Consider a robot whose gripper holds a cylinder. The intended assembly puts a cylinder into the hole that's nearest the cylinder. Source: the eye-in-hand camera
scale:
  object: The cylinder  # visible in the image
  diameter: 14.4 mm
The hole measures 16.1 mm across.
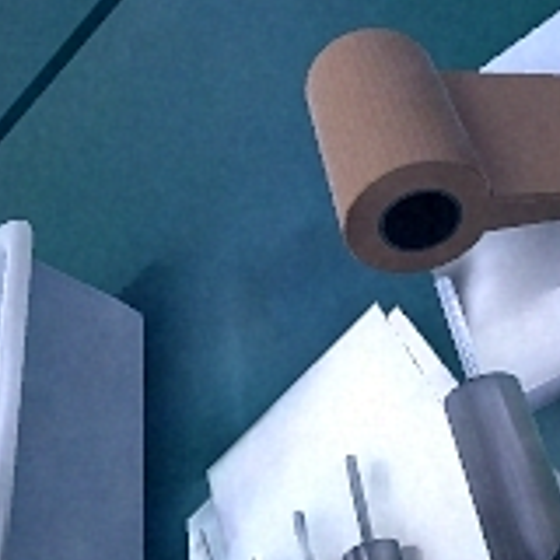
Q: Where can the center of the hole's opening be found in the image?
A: [421, 221]
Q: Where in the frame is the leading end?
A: [442, 280]
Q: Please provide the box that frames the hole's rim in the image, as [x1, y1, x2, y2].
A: [383, 192, 458, 248]
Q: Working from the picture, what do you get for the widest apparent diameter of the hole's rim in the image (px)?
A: 77 px
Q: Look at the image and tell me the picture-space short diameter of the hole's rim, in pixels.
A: 53 px
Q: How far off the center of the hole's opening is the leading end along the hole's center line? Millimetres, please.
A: 15.2 mm
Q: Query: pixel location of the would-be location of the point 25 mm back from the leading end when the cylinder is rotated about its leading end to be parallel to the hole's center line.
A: [479, 382]
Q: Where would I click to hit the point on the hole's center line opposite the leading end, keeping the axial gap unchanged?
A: [440, 274]
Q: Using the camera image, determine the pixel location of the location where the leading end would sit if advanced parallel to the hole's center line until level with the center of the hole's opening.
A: [423, 228]
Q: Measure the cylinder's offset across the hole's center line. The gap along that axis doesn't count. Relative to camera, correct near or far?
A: Near
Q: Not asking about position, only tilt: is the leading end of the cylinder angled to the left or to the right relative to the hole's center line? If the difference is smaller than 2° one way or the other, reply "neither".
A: neither
